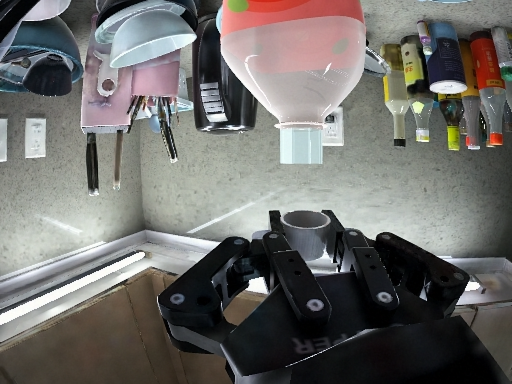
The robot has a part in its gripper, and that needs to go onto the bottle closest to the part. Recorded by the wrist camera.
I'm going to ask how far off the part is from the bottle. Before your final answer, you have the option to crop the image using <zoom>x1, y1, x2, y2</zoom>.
<zoom>230, 130, 380, 280</zoom>
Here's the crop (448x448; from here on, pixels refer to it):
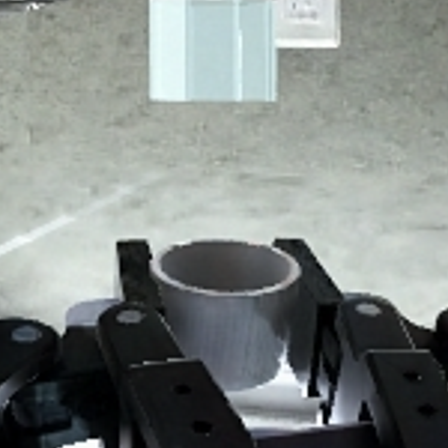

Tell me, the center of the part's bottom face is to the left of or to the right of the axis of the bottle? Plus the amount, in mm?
3 mm right

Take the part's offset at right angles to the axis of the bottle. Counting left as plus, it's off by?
-3 mm

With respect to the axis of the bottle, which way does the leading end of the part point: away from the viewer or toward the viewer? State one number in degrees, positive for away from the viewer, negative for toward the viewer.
-9

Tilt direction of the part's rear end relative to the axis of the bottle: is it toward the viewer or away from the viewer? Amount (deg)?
9 degrees away

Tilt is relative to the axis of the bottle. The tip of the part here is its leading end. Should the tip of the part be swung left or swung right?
It should be swung left.

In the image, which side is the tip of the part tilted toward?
Right
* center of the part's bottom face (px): x=225, y=263
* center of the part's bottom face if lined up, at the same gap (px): x=210, y=262
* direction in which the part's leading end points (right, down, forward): [-0.01, -0.96, -0.29]
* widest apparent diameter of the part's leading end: 151 px
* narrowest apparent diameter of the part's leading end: 58 px
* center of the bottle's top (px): x=212, y=99
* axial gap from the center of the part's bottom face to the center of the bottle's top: 34 mm
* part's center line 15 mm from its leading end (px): x=220, y=326
